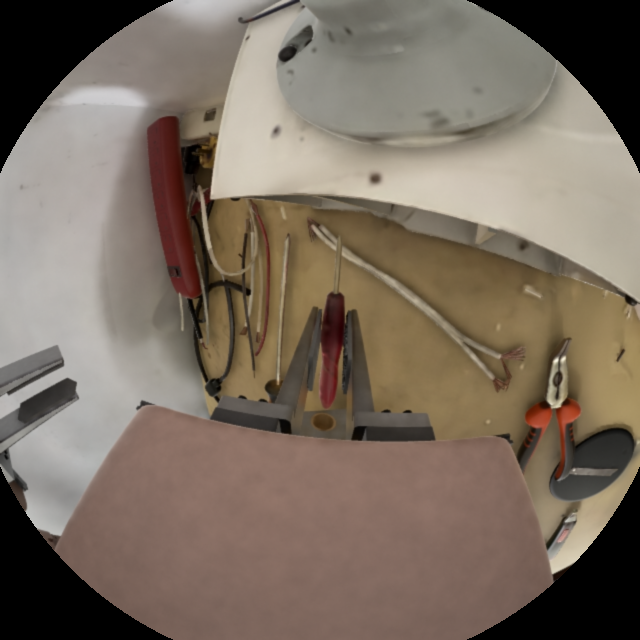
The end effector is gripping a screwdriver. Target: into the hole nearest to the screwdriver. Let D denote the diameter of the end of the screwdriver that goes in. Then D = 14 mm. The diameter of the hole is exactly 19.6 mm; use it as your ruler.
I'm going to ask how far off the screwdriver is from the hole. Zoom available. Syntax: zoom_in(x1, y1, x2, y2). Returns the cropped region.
zoom_in(270, 340, 380, 450)
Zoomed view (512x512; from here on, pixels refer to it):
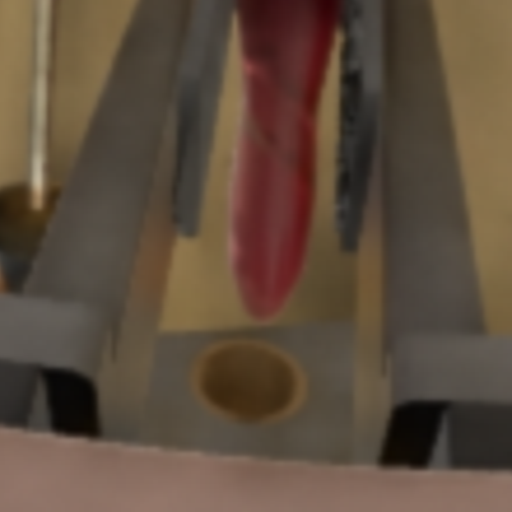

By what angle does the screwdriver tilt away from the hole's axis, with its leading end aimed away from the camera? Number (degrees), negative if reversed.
10

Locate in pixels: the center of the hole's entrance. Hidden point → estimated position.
(248, 380)

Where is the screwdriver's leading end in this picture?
(262, 315)

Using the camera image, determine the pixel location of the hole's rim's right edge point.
(297, 389)

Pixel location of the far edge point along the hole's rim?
(254, 346)

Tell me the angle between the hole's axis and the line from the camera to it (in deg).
43°

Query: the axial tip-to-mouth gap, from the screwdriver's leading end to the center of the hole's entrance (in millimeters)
18 mm

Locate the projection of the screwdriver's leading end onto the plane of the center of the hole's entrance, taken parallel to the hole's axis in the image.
(249, 380)

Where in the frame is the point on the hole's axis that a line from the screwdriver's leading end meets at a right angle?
(260, 315)
